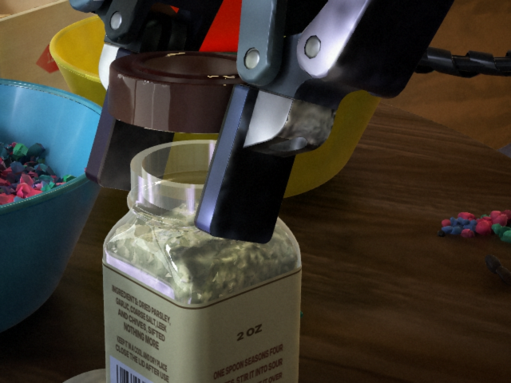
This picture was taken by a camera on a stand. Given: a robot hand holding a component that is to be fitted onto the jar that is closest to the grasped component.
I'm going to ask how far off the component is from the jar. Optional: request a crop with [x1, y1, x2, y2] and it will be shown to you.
[30, 10, 320, 300]
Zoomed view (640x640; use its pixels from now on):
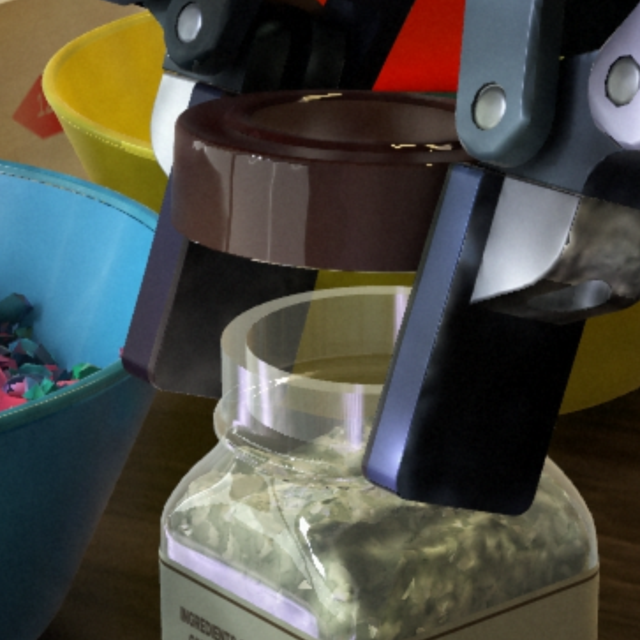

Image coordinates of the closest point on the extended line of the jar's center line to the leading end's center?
(378,226)

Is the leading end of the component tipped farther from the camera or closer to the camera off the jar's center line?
closer

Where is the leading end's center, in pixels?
(360,226)

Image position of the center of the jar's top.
(378,337)

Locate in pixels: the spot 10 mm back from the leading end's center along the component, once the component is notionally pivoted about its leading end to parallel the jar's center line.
(359,145)

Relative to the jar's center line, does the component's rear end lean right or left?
right

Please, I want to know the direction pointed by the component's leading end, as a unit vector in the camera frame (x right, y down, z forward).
[-0.05, 0.96, 0.29]

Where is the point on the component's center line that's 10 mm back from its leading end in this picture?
(363,143)
